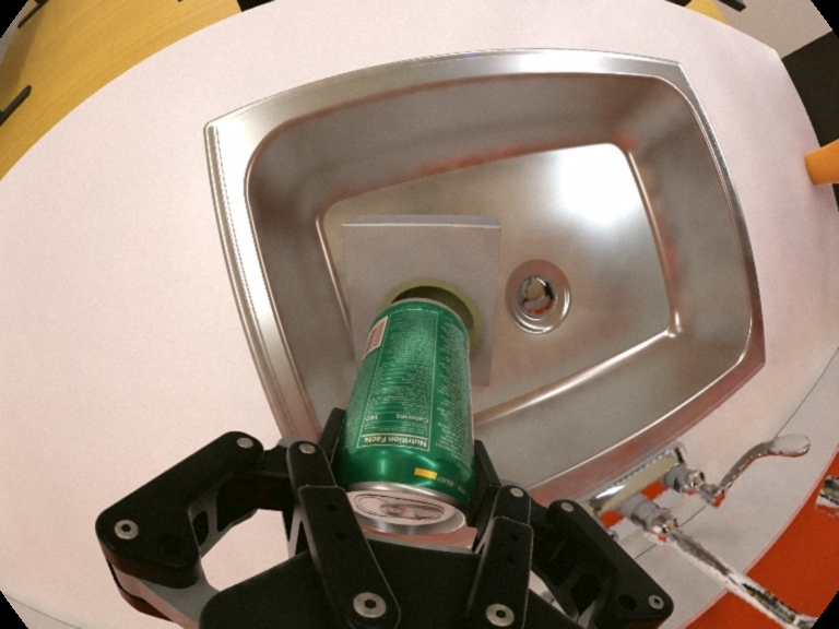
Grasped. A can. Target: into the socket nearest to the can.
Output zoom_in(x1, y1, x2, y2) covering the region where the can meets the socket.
zoom_in(110, 130, 570, 590)
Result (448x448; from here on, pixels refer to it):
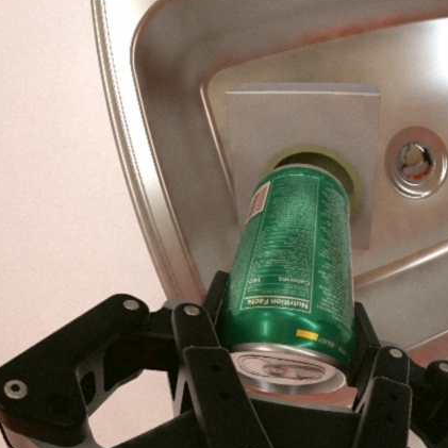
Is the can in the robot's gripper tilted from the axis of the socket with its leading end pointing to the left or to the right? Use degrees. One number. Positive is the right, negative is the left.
-8.3
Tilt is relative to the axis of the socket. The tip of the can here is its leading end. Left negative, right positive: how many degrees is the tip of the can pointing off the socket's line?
-8.3°
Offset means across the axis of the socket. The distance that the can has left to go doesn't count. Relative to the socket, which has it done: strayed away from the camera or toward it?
toward
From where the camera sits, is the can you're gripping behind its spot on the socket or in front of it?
In front
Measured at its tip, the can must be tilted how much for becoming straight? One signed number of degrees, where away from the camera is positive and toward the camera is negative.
+10.0°
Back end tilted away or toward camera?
away
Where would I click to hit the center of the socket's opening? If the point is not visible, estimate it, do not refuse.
(310, 193)
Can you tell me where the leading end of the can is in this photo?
(301, 200)
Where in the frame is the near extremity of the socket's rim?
(324, 154)
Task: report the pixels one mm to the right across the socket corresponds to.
1.5
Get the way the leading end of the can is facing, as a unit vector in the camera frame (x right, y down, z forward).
[0.08, -0.60, 0.80]
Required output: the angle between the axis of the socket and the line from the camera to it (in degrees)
28.4
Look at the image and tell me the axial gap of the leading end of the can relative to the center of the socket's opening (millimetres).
33.5
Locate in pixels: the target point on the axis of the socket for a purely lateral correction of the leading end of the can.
(301, 219)
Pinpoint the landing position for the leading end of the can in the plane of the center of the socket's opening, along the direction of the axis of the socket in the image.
(310, 176)
